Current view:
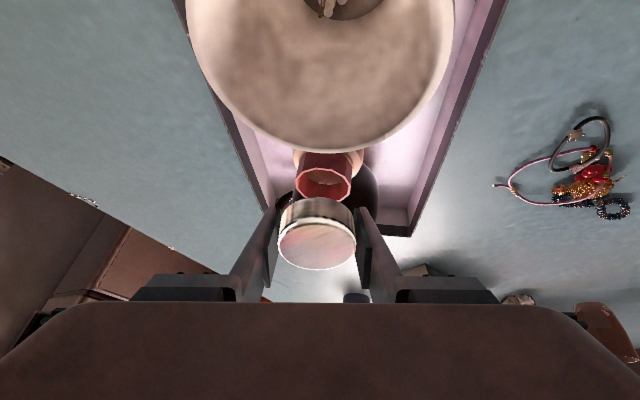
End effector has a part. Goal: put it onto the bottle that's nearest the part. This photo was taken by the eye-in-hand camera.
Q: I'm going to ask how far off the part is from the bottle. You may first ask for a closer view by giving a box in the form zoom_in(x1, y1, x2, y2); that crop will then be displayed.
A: zoom_in(230, 140, 380, 290)
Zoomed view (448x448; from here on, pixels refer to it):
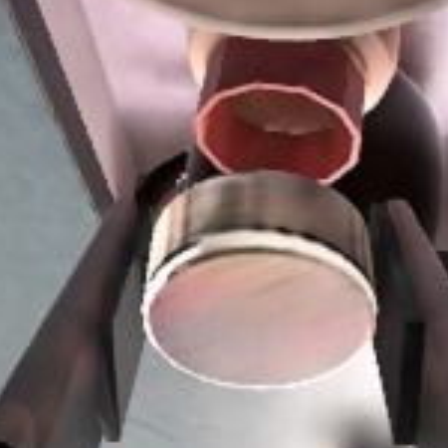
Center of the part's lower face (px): (261,245)
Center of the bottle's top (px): (276,140)
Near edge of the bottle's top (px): (285,84)
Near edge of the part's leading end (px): (271,166)
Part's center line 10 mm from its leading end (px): (260,286)
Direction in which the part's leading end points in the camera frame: [0.01, -0.69, 0.73]
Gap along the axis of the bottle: 26.0 mm
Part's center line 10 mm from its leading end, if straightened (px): (253,291)
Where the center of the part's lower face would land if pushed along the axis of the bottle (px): (278,139)
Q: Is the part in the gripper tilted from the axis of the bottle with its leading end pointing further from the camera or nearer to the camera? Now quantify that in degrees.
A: Further, 11 degrees
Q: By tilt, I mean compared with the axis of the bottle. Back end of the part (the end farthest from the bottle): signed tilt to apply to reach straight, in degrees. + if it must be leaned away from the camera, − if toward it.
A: 11°
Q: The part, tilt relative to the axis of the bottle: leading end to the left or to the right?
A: Left
